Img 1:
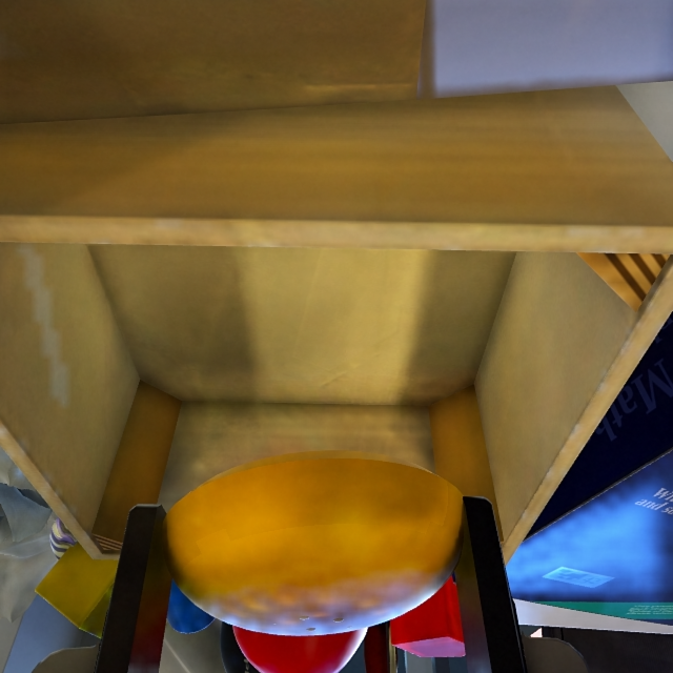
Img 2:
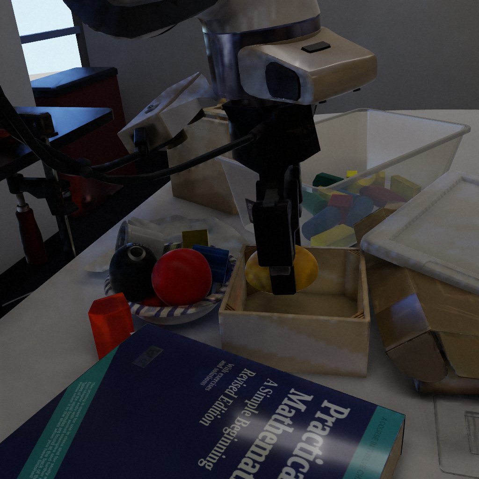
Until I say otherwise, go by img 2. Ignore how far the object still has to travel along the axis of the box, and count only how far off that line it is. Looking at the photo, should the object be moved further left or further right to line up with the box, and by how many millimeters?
Further right, 15.4 mm
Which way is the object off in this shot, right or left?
It's off to the left.
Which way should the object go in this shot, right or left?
It should go right.
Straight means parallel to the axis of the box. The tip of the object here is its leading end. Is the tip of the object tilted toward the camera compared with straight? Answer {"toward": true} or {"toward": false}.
{"toward": false}
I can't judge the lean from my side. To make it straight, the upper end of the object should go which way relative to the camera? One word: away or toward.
away
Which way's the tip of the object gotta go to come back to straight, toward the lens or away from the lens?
Toward
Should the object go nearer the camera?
No
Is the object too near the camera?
Yes
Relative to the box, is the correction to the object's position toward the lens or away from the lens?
Away from the lens
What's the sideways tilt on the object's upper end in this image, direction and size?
Left, 2°
